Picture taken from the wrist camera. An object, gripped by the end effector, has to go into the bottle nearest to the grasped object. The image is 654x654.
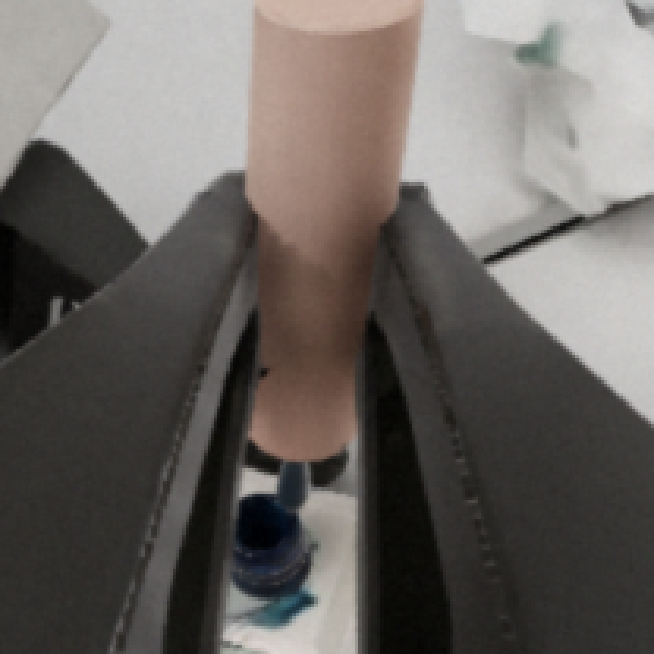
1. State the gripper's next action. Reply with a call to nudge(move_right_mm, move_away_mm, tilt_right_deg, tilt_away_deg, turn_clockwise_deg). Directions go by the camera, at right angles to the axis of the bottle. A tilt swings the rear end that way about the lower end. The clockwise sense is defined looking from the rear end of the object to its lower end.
nudge(-5.1, -1.7, -8, 0, 0)
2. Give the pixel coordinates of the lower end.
(291, 501)
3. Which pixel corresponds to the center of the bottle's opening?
(260, 525)
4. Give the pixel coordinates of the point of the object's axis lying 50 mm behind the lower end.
(313, 275)
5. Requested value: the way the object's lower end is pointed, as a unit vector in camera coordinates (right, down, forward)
[-0.03, 0.62, 0.79]
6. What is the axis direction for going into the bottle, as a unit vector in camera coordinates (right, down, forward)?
[0.11, 0.60, 0.79]
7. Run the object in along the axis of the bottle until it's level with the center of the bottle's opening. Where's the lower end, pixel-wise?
(292, 506)
